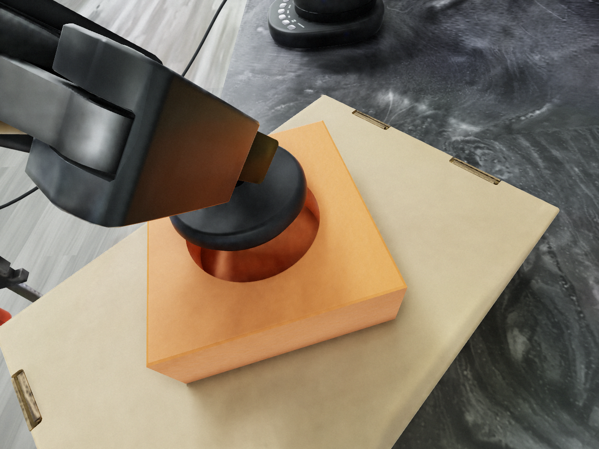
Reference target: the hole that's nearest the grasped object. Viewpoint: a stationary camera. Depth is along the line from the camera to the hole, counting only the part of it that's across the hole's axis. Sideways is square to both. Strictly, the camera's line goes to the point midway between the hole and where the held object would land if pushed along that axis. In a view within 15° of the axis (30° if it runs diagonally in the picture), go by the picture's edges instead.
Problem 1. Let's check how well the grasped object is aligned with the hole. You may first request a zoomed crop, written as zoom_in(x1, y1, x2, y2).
zoom_in(130, 90, 430, 390)
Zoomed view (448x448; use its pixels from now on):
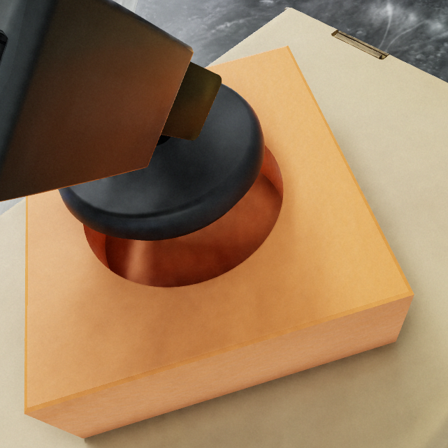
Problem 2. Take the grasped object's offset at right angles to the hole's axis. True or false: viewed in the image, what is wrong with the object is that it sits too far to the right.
False
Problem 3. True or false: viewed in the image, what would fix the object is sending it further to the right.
True
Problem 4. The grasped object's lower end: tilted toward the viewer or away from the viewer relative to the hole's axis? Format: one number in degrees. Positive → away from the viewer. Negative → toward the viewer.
-3
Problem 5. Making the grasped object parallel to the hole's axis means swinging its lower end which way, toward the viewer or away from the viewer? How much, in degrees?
Away, 3°
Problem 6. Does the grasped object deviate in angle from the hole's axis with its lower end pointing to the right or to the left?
Left
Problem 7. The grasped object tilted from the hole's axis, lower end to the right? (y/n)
No
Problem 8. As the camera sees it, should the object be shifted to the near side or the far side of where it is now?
the near side
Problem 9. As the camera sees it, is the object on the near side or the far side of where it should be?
the far side
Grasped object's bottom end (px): (165, 166)
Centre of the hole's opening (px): (182, 193)
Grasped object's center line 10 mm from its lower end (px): (159, 147)
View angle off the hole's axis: 38°
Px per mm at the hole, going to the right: 2.7
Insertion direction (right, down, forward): [0.11, 0.56, 0.82]
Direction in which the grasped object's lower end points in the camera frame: [0.09, 0.61, 0.78]
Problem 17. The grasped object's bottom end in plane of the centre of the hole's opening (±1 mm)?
No
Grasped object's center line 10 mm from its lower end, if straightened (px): (158, 148)
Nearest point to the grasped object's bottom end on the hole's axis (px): (177, 183)
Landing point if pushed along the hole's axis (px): (170, 177)
